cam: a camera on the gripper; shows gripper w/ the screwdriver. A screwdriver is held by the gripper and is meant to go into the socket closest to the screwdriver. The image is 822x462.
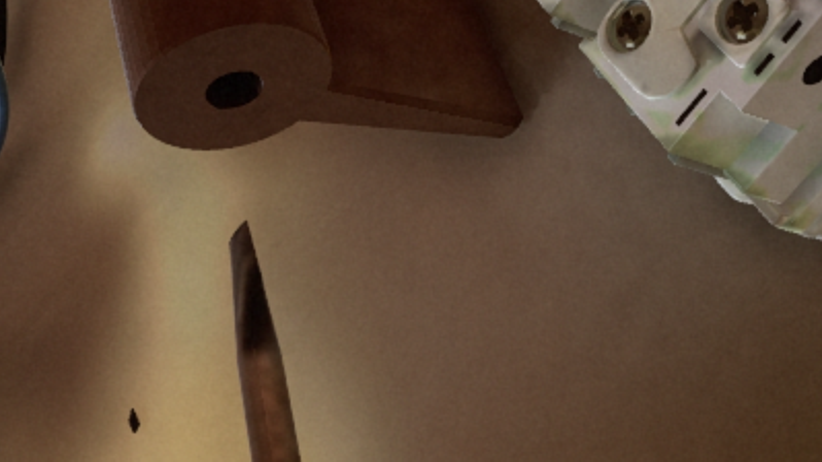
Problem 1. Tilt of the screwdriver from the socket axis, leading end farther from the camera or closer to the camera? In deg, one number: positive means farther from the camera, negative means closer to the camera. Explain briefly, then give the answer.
If it were straight, the screwdriver would be seen about 60° from end-on
It's seen about 45° from end-on
Its back end leans 60 - 45 = 15° closer to the camera, so its leading end points farther from the camera
=> 15
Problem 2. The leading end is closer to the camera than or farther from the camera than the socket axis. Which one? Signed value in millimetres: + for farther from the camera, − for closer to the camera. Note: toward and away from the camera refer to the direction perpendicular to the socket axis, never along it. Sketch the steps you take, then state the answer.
Leading end at (238, 231), socket at (234, 90)
Gap along the axis ≈ 24.1 mm
Pushed straight in, it lands at (197, 71)
Its miss has a component of 27.9 px closer to the camera
Scale that way ≈ 4.61 px/mm
Offset = 27.9 / 4.61 = 6.1 mm
=> -6.1
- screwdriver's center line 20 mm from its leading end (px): (260, 365)
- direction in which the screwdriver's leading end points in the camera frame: [-0.15, -0.57, 0.81]
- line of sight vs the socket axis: 54°
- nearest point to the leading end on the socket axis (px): (277, 247)
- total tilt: 16°
